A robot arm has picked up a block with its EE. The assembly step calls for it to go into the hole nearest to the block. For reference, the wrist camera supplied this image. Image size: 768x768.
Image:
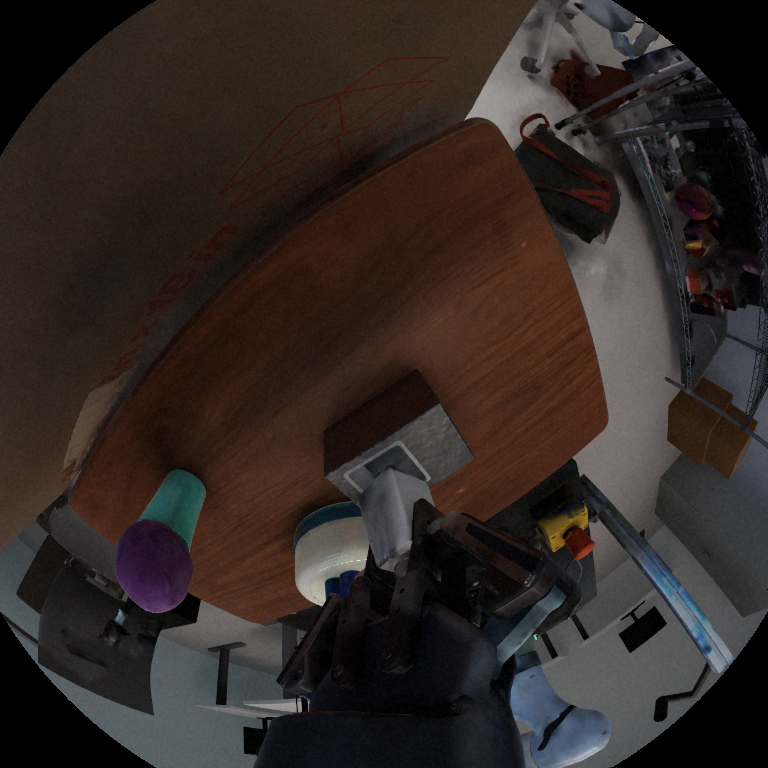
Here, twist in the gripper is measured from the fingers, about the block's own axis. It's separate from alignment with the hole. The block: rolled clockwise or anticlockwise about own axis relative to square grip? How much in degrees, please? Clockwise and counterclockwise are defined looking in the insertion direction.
6° anticlockwise
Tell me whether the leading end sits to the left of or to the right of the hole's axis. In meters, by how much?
0.000 m
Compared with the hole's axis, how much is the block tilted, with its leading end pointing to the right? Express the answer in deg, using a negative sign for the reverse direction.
0
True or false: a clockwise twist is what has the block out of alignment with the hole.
False
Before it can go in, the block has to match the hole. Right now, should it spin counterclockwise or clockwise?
clockwise
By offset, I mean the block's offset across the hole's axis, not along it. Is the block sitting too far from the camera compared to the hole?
Yes
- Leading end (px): (392, 490)
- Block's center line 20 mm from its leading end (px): (399, 512)
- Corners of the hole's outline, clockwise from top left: (346, 475), (398, 443), (427, 478), (380, 506)
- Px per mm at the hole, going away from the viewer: 1.1
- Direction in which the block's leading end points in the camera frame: [-0.17, -0.40, 0.90]
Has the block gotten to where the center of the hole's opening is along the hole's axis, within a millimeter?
Yes
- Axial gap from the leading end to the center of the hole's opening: 0.001 m
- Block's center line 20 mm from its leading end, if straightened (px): (398, 512)
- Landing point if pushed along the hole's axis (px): (392, 489)
